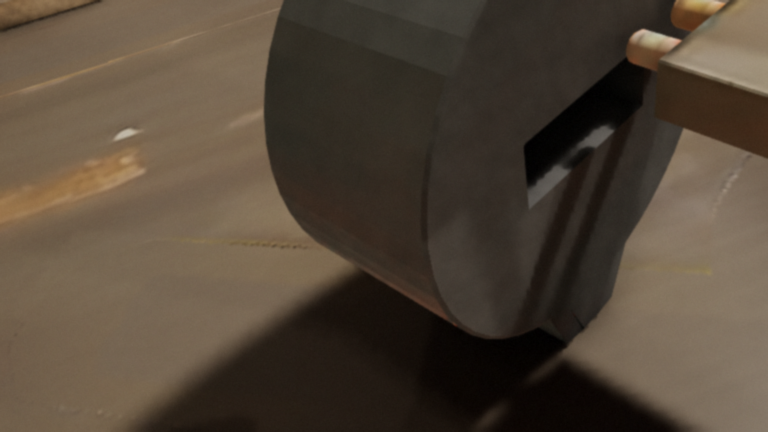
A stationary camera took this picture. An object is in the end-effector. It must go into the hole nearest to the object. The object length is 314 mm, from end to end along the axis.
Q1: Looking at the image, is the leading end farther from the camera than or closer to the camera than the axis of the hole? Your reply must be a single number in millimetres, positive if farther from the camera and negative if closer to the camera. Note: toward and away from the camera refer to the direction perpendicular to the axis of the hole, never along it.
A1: 12
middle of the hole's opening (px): [588, 123]
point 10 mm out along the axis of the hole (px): [623, 135]
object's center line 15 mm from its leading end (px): [712, 43]
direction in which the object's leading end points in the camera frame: [-0.68, -0.40, 0.61]
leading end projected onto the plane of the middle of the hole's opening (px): [647, 24]
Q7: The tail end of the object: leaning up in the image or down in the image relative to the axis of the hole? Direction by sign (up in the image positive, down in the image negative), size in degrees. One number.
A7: -2
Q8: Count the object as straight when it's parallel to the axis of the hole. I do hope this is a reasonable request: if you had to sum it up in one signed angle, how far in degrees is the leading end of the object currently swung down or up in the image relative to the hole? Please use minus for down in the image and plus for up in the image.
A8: +2°
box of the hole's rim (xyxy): [523, 41, 644, 209]
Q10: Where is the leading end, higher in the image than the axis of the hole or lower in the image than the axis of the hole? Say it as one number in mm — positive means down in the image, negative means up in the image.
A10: -27
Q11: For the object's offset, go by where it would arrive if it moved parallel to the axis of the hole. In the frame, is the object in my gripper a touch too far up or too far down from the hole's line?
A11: up
